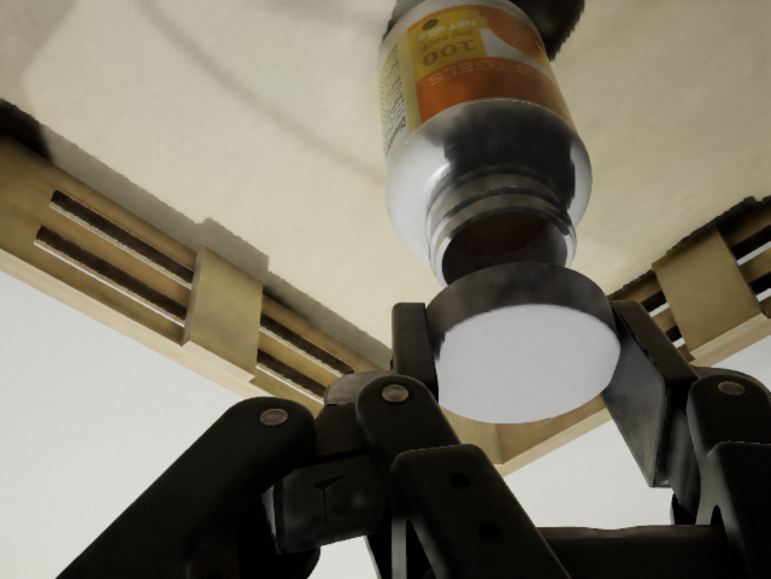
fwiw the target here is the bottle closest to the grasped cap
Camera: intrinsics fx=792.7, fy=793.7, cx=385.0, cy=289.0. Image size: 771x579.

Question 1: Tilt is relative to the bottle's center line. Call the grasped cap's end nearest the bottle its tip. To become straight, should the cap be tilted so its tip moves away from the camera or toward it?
It should be tilted so its tip moves away from the camera.
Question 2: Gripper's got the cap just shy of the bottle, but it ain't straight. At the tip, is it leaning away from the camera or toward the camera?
Toward
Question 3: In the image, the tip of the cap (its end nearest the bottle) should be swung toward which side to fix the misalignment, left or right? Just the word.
left
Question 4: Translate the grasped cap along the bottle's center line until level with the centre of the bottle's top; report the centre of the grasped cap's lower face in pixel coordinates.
(491, 229)
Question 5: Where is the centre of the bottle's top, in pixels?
(504, 262)
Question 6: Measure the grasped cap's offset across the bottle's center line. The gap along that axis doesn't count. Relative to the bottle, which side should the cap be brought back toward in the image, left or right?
Right
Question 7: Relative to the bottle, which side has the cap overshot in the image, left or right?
Left
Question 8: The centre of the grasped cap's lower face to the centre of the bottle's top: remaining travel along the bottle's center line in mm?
32.8 mm
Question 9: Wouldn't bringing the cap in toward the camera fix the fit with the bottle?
No
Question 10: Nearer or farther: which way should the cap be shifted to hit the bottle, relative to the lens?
Farther
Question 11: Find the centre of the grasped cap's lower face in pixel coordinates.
(513, 328)
